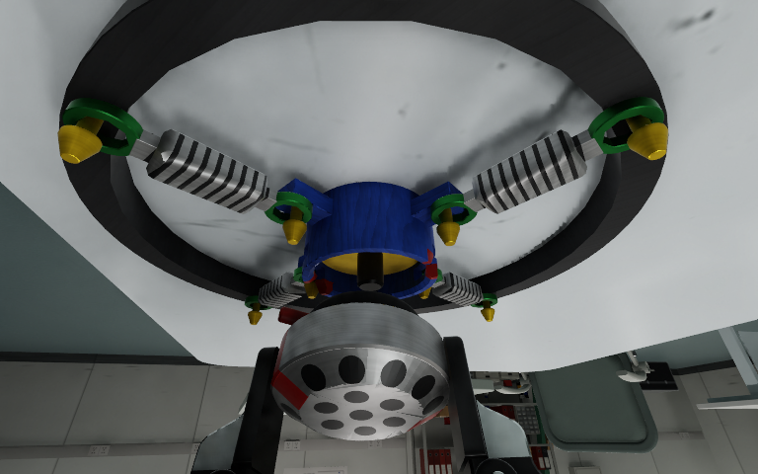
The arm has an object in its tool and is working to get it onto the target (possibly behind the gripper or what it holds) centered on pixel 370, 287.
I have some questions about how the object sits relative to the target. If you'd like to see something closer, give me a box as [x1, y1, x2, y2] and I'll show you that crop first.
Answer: [250, 240, 480, 470]
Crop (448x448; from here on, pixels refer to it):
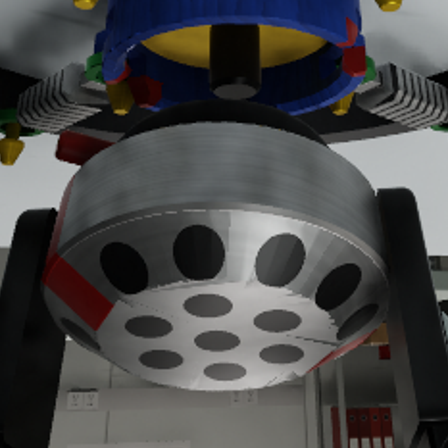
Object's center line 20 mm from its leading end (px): (219, 259)
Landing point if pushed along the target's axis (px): (223, 91)
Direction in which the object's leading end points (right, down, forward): [-0.01, -0.62, 0.78]
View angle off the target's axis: 68°
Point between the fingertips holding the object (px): (219, 194)
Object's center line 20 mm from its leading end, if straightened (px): (222, 272)
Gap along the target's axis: 18 mm
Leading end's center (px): (222, 172)
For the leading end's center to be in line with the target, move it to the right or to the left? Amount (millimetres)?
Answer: 3 mm right
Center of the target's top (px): (235, 92)
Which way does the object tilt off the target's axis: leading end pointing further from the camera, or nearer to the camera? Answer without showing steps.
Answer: Further
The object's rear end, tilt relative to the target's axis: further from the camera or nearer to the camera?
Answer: Nearer
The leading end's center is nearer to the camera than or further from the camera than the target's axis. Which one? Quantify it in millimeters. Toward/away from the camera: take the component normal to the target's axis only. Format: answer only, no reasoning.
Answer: 0 mm
